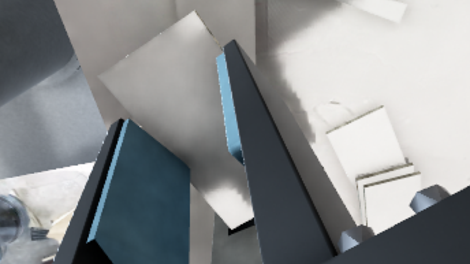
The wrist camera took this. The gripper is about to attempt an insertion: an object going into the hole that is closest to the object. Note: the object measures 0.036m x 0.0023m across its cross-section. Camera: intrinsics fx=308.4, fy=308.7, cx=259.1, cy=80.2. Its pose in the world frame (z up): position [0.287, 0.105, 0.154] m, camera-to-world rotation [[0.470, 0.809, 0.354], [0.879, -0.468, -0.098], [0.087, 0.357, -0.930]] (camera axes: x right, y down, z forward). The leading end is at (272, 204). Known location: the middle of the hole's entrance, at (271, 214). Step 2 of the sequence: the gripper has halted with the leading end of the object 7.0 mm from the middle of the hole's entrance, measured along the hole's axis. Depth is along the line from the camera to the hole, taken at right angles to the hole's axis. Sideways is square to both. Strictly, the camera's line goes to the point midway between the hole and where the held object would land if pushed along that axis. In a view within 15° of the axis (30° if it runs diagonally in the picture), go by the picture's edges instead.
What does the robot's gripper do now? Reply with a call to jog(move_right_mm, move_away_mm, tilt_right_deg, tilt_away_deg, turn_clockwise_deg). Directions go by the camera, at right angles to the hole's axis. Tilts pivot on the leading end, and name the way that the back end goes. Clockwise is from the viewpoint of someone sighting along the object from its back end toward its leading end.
jog(-2.1, 3.6, 7, -5, 0)
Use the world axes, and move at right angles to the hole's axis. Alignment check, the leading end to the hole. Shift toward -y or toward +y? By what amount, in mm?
2.9 mm -y
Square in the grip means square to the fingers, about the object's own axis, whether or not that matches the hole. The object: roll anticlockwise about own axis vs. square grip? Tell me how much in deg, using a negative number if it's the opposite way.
1
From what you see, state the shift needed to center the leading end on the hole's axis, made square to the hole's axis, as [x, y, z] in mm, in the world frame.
[-0.2, -2.9, -2.9]
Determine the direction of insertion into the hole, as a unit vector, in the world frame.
[1.00, -0.07, 0.00]
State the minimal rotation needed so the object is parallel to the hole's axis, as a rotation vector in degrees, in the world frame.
[0, 3, -8]
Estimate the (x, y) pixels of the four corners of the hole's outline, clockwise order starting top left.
(228, 228), (314, 193), (317, 200), (228, 235)
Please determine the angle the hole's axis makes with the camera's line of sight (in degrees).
47
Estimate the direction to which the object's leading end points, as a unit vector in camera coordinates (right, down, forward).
[0.54, 0.79, 0.30]
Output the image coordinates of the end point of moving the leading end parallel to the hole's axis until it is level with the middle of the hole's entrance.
(279, 217)
